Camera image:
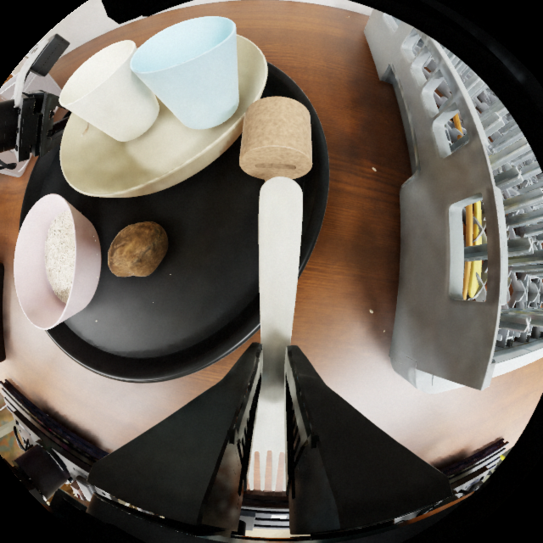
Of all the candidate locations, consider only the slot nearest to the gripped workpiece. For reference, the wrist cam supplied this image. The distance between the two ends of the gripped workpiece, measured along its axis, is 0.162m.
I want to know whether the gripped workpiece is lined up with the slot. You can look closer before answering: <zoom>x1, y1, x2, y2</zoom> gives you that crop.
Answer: <zoom>170, 90, 390, 310</zoom>
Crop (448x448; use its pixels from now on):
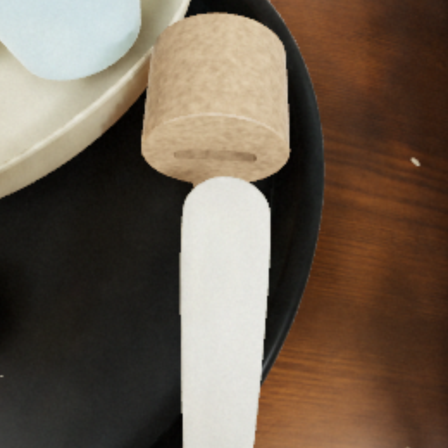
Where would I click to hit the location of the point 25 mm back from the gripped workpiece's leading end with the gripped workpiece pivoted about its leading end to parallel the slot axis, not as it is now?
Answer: (225, 268)
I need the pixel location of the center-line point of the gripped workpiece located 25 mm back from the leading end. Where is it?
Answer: (225, 261)
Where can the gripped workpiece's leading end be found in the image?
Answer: (227, 178)
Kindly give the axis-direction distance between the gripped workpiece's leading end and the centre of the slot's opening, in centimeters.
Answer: 1.05
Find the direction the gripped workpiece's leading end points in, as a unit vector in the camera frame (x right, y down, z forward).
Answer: [0.05, -0.98, 0.21]
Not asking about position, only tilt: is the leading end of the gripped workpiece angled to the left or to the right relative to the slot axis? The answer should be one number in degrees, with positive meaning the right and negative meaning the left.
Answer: 1
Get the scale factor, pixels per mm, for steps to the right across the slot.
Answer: 3.5
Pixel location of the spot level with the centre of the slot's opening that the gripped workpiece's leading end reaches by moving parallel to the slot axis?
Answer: (228, 144)
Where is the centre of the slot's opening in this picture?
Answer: (215, 154)
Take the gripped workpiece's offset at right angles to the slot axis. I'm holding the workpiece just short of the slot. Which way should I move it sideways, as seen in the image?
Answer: Left.
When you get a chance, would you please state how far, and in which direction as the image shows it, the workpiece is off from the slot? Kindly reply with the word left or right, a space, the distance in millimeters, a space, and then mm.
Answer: right 3.6 mm
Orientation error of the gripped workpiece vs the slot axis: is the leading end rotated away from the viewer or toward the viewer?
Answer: away
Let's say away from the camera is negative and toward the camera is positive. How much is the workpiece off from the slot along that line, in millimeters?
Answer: +6.1 mm
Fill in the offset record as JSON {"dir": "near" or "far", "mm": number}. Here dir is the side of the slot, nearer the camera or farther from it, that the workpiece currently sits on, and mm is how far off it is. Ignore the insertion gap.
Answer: {"dir": "near", "mm": 6.1}
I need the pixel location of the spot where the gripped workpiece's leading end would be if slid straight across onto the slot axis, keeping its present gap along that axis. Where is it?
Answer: (214, 187)
